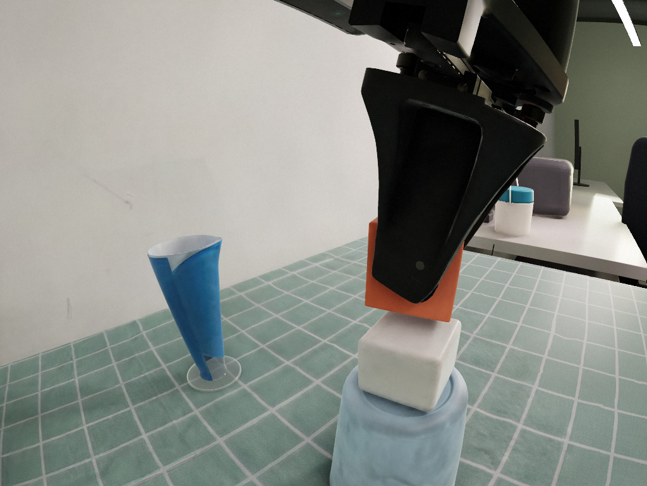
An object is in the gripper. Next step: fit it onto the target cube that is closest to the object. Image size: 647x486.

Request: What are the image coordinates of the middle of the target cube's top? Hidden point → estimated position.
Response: (413, 329)
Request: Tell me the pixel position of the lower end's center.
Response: (414, 295)
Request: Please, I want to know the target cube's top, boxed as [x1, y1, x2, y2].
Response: [356, 303, 462, 363]
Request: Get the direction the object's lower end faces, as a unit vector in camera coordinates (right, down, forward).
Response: [0.00, 0.95, 0.32]
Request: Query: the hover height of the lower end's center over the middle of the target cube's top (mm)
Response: 7 mm
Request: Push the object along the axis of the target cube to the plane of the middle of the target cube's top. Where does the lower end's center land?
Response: (413, 309)
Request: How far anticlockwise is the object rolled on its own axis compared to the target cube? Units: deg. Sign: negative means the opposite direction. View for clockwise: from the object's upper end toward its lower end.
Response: 10
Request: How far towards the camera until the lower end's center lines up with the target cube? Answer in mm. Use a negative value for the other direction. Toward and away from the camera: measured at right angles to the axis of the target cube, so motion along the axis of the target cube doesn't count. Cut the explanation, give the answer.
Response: 17
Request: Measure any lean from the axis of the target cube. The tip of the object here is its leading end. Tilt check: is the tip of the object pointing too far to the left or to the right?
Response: left
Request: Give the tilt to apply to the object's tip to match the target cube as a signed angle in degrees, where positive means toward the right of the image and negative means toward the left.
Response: +4°
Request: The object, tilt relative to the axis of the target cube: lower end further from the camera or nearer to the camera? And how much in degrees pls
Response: further, 1°
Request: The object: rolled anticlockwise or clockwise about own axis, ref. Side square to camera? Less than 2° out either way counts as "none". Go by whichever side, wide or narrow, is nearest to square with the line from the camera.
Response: clockwise
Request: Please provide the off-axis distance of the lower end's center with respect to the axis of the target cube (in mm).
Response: 17 mm
